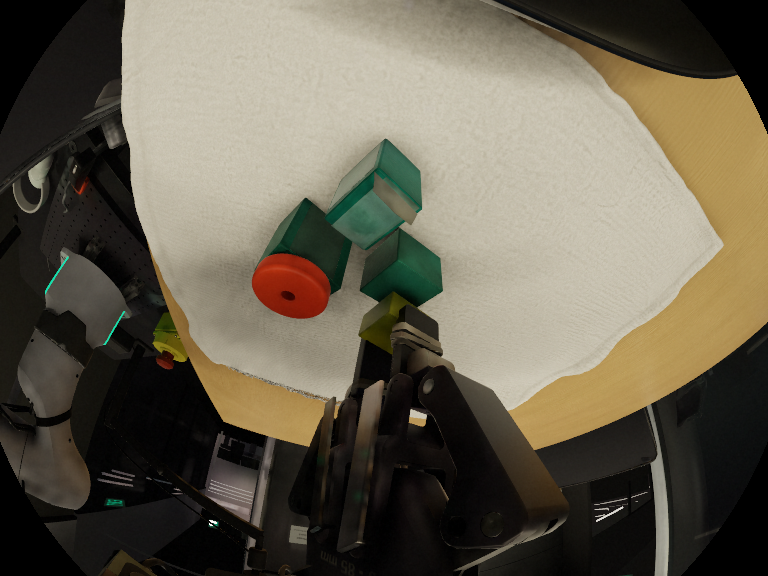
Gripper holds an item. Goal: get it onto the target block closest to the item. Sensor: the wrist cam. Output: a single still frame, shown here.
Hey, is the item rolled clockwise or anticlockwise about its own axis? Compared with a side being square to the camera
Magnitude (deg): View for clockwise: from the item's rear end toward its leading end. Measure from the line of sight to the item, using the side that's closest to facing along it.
clockwise, 34°
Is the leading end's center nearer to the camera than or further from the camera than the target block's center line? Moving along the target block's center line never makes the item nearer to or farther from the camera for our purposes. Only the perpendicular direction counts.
further
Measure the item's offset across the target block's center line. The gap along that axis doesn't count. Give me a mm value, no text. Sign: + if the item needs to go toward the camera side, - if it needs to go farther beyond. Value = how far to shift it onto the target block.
14.8
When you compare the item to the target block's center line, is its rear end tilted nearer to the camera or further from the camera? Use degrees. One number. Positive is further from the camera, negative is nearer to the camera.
-7
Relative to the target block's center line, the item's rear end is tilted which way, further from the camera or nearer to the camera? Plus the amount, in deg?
nearer, 7°
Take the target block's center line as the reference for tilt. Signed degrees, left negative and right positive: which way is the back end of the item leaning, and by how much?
-4°
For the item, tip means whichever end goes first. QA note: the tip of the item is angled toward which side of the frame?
Right
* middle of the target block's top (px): (400, 291)
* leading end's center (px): (398, 317)
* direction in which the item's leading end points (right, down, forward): [0.15, -0.66, 0.74]
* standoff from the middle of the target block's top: 5.9 mm
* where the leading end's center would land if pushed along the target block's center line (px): (399, 309)
